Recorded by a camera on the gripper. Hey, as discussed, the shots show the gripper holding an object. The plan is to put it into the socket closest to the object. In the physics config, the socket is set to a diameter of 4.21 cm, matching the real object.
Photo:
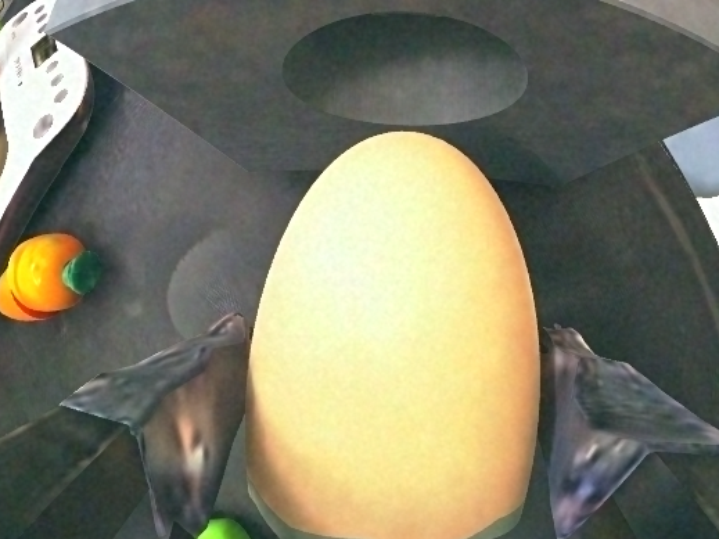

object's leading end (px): (408, 136)
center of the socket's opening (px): (404, 82)
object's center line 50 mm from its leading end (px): (387, 472)
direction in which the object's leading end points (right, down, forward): [0.05, -0.98, -0.18]
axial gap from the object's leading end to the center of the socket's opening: 14.6 mm
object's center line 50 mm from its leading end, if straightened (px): (393, 478)
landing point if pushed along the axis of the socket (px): (410, 50)

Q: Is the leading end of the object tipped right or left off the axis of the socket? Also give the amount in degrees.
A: right, 1.1°

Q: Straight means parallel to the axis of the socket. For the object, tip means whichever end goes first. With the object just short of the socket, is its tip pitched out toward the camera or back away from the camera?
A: Out toward the camera

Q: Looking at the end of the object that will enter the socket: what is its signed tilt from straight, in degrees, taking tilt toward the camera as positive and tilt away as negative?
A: 2.1°

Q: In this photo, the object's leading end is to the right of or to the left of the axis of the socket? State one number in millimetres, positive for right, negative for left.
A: 0.7

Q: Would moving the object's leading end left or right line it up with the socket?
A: left

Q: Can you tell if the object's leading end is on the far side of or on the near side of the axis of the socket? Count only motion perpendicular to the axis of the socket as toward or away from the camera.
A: near side

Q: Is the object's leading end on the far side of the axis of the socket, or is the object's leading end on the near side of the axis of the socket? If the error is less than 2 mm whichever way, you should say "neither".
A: near side
